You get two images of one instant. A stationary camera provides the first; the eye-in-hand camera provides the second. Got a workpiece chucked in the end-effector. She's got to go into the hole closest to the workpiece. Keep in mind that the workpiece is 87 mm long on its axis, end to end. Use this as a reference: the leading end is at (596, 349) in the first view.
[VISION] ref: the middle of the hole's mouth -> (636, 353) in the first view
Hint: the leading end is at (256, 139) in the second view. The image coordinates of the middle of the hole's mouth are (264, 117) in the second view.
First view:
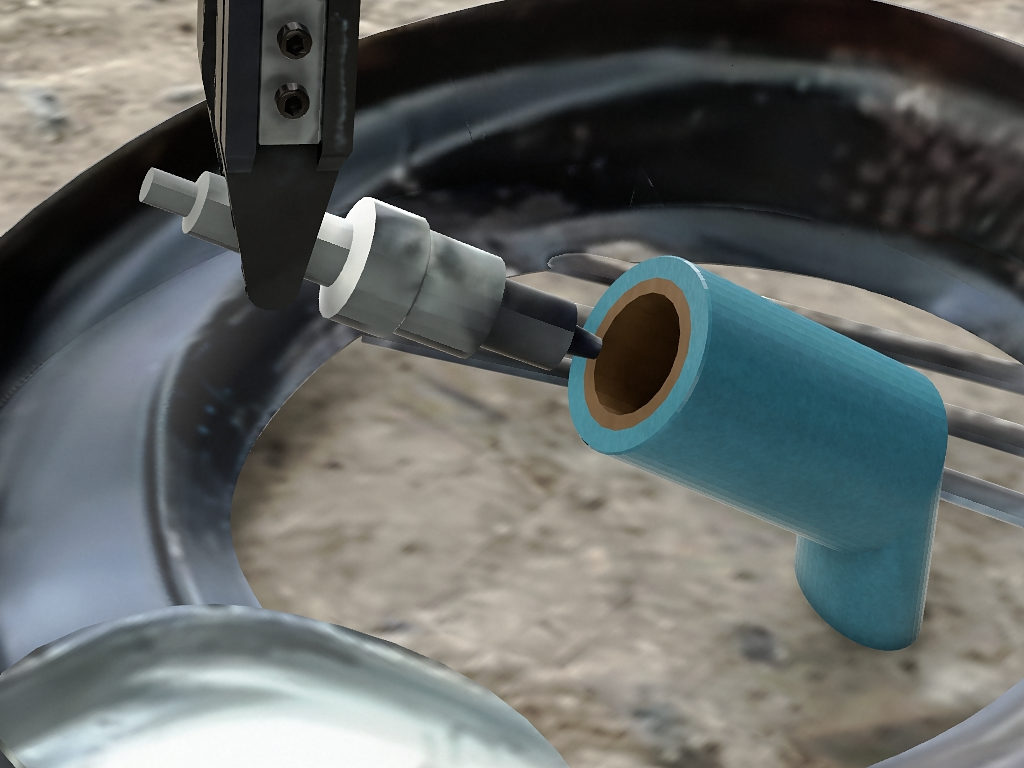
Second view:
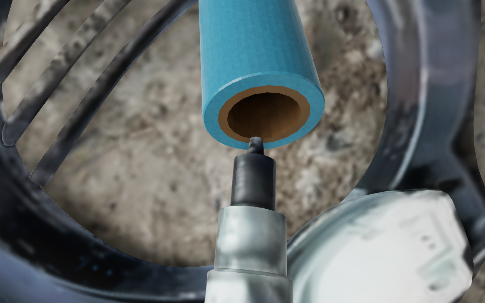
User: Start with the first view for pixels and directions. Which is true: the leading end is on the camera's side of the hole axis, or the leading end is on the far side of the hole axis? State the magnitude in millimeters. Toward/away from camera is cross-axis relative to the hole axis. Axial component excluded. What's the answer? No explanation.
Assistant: Far side, 4 mm

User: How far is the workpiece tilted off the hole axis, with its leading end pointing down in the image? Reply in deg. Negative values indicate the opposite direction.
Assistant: -3

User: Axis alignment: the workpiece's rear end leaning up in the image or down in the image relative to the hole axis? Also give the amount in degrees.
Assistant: Down, 3°

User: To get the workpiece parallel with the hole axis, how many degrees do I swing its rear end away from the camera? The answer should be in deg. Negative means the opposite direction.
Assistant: -10

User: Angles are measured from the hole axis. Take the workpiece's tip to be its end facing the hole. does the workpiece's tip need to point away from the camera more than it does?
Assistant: yes

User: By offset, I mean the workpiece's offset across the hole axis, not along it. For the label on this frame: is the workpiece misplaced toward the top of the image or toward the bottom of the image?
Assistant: Bottom

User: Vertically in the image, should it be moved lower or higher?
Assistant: Higher
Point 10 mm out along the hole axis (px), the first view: (594, 334)
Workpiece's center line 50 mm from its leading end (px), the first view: (345, 256)
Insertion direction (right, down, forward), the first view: [0.76, 0.32, 0.56]
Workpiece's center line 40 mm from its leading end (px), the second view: (250, 280)
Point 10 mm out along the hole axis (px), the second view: (268, 145)
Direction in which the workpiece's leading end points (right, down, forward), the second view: [0.06, -0.90, 0.43]
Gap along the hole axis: 6 mm
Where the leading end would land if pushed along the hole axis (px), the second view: (254, 124)
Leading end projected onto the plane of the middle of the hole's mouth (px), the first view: (620, 359)
